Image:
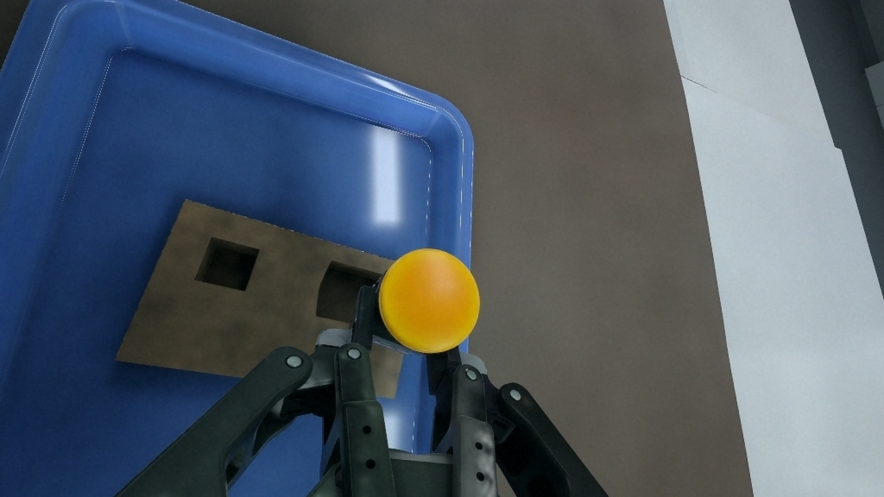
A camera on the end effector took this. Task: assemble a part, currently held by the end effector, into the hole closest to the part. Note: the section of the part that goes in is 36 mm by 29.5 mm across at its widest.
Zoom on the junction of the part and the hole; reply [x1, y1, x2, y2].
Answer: [250, 230, 480, 460]
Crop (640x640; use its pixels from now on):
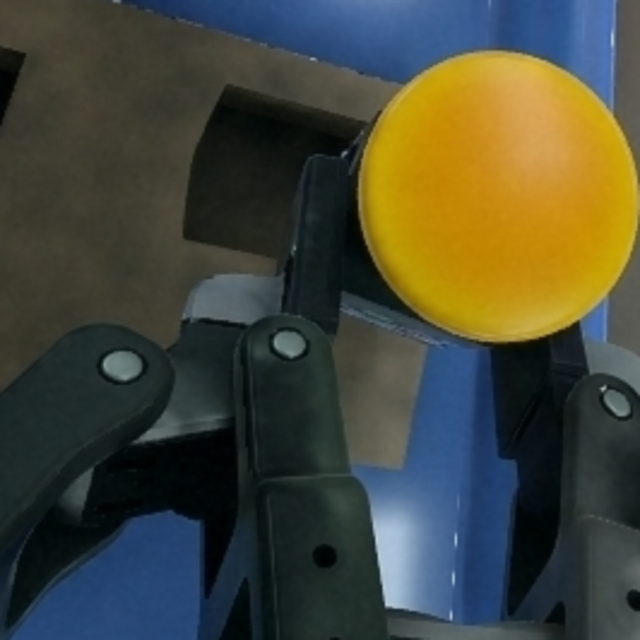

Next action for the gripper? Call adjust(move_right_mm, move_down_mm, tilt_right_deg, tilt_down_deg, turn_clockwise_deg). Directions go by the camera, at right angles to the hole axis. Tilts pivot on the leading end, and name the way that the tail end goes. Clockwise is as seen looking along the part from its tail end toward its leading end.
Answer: adjust(-15.0, -15.9, 6, 5, -10)

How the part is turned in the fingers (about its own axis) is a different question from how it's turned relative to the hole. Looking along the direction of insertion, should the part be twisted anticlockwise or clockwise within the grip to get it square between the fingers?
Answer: anticlockwise

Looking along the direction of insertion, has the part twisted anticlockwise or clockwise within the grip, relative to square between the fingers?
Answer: clockwise

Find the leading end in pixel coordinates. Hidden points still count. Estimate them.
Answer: [388, 251]

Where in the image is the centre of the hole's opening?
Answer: [286, 179]

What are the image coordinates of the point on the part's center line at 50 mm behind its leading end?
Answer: [454, 217]

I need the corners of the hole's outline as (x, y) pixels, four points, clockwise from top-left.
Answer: [215, 80], [390, 128], [356, 276], [170, 236]

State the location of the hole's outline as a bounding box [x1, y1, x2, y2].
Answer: [170, 80, 390, 276]

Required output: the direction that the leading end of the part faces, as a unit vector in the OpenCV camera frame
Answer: [-0.33, 0.29, 0.90]

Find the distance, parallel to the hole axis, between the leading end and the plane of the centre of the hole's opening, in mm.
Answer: Hard to tell from nearly end-on: roughly 14 to 37 mm. A side view would settle it.

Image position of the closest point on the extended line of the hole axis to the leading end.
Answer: [317, 167]

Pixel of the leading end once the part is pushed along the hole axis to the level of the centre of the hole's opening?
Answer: [350, 253]
